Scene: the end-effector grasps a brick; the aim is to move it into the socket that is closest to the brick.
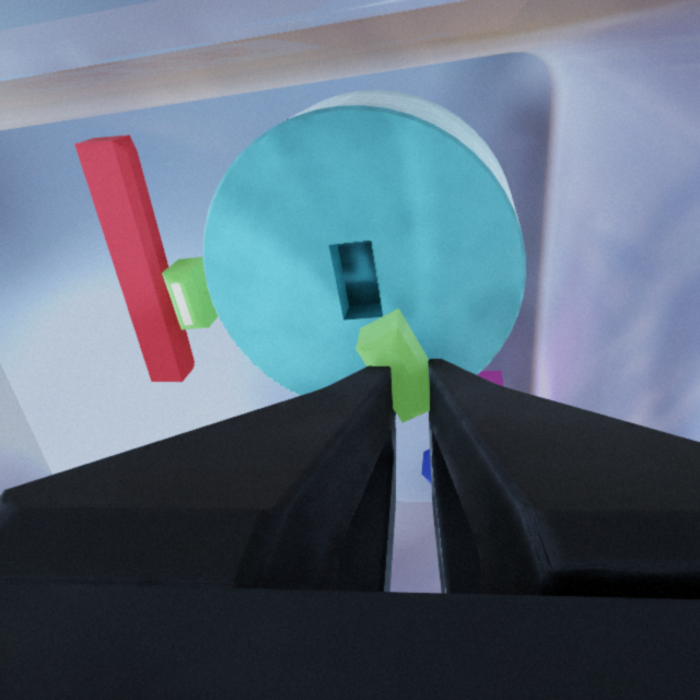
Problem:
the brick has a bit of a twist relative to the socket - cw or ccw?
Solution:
ccw
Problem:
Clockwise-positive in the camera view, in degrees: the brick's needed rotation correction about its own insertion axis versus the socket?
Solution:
22°
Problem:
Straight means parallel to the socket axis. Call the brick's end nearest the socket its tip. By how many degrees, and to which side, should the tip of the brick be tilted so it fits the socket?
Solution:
3° to the right
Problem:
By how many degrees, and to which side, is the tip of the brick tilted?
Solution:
3° to the left
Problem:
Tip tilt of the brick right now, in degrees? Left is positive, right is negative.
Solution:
+3°
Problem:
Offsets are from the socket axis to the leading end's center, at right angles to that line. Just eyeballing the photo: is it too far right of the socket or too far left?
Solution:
It's too far right.
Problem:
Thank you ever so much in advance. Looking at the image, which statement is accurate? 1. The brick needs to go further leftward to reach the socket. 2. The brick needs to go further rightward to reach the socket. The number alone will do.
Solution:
1
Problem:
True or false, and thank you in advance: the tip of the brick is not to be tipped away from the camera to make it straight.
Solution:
True
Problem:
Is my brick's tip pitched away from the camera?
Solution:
Yes.
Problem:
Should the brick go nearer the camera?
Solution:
Yes
